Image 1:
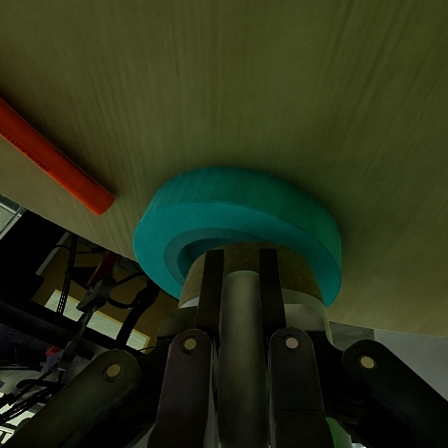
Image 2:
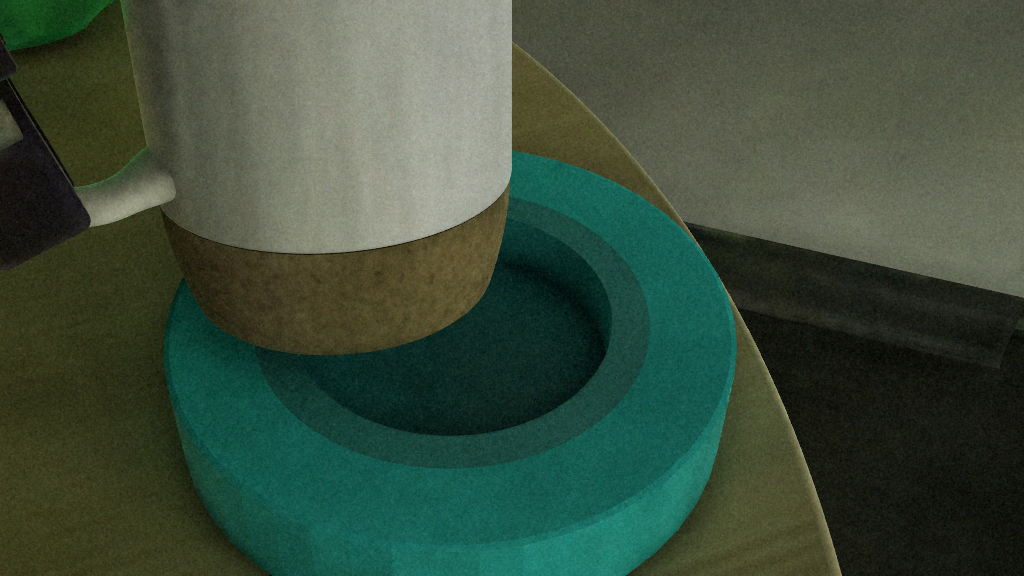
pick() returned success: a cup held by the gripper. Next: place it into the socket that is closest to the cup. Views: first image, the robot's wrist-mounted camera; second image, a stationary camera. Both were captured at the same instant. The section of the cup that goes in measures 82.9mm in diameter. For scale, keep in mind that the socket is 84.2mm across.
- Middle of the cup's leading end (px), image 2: (345, 280)
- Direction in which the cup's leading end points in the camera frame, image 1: [-0.03, -0.80, 0.60]
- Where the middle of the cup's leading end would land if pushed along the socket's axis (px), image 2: (348, 308)
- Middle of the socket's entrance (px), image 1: (233, 275)
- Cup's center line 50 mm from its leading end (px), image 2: (329, 98)
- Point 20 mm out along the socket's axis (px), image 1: (226, 300)
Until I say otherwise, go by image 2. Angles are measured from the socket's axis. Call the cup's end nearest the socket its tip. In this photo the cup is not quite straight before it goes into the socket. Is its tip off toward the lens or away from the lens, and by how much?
Toward the lens, 14°
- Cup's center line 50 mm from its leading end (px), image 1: (252, 353)
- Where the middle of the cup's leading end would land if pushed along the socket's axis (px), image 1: (252, 259)
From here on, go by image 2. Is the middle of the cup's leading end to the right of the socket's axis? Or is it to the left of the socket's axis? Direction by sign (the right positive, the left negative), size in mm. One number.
-27
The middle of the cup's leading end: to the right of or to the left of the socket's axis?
Left
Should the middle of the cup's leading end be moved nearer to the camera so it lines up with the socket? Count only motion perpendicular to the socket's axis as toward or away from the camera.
Yes
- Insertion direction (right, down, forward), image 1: [0.19, -0.73, 0.65]
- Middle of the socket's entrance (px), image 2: (453, 312)
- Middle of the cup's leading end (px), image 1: (249, 271)
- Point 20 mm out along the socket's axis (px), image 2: (452, 256)
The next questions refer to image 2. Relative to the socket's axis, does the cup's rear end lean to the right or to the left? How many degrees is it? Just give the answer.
0°
